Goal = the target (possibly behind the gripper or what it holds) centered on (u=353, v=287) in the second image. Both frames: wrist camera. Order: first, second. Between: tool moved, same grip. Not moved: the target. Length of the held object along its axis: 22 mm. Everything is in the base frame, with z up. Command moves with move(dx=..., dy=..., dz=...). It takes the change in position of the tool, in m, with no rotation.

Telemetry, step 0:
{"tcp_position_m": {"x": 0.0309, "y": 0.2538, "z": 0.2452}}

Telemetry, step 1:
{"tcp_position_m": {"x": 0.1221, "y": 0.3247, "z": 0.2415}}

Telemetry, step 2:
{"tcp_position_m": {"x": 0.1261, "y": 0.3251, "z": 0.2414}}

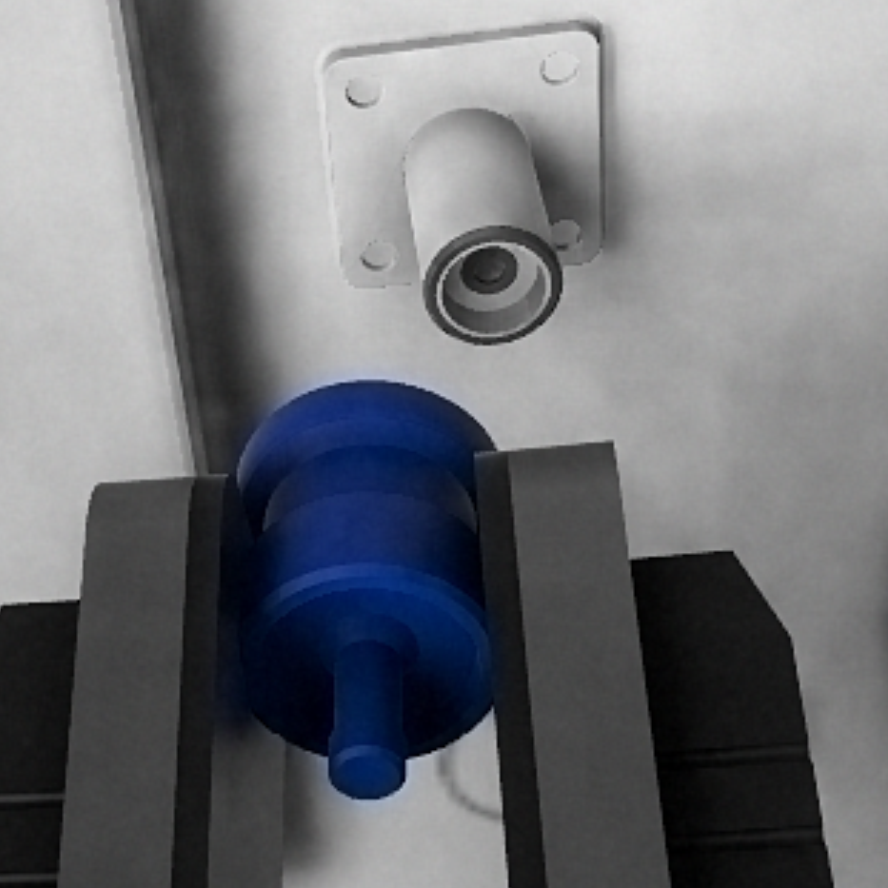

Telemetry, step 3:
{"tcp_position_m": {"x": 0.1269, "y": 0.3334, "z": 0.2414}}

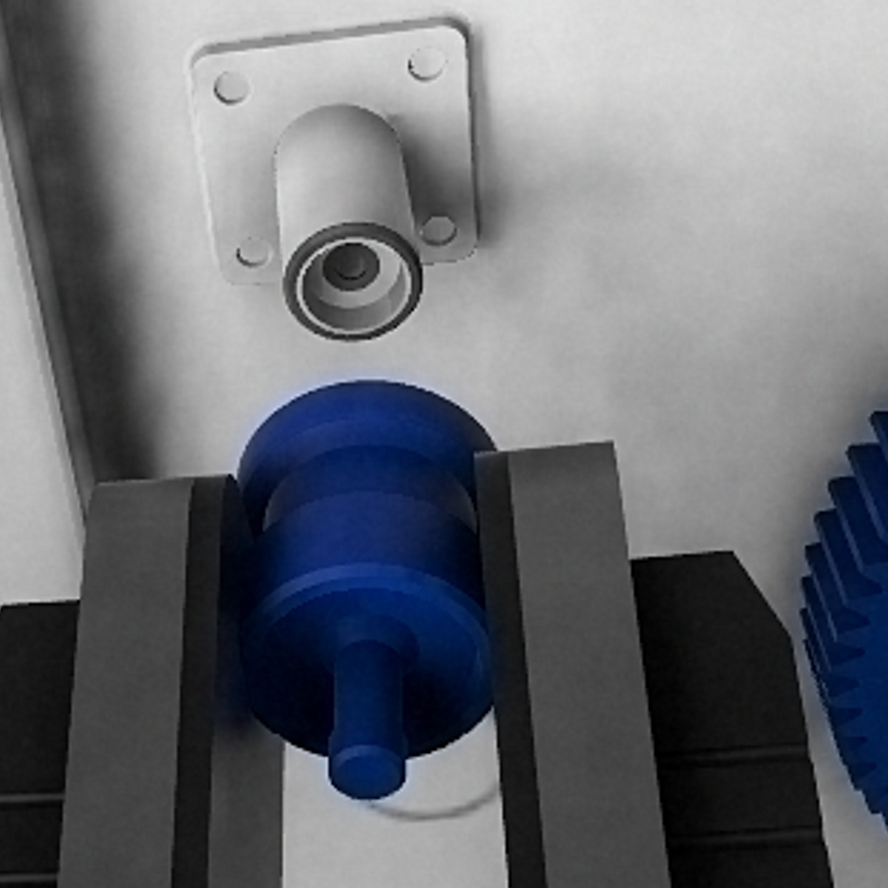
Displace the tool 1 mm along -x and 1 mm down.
move(dx=-0.0010, dy=0.0000, dz=-0.0010)
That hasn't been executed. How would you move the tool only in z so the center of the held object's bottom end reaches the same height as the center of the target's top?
move(dx=0.0000, dy=0.0000, dz=-0.0170)
